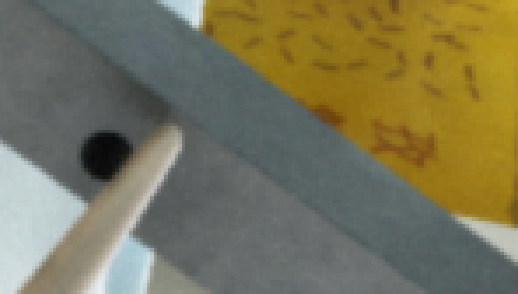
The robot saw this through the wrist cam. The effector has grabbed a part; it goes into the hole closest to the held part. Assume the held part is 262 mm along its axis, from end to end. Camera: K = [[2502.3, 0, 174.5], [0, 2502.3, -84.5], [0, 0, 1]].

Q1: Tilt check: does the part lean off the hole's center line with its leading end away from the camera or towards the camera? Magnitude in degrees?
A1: 1° away
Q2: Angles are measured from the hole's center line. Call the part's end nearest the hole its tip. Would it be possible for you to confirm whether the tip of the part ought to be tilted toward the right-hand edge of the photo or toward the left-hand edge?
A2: It ought to be tilted toward the left-hand edge.
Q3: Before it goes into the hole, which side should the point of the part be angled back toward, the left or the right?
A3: It should be angled back toward the left.
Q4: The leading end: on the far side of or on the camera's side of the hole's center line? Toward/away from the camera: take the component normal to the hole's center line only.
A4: camera's side
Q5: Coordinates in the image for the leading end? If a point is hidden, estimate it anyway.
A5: [170, 134]
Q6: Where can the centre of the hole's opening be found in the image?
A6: [107, 156]
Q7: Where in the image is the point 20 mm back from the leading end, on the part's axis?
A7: [131, 188]
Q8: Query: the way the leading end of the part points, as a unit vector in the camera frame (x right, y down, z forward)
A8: [0.20, -0.20, 0.96]
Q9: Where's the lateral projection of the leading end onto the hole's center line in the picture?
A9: [105, 162]
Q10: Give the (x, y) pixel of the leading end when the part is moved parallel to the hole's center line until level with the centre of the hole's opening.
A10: [171, 128]
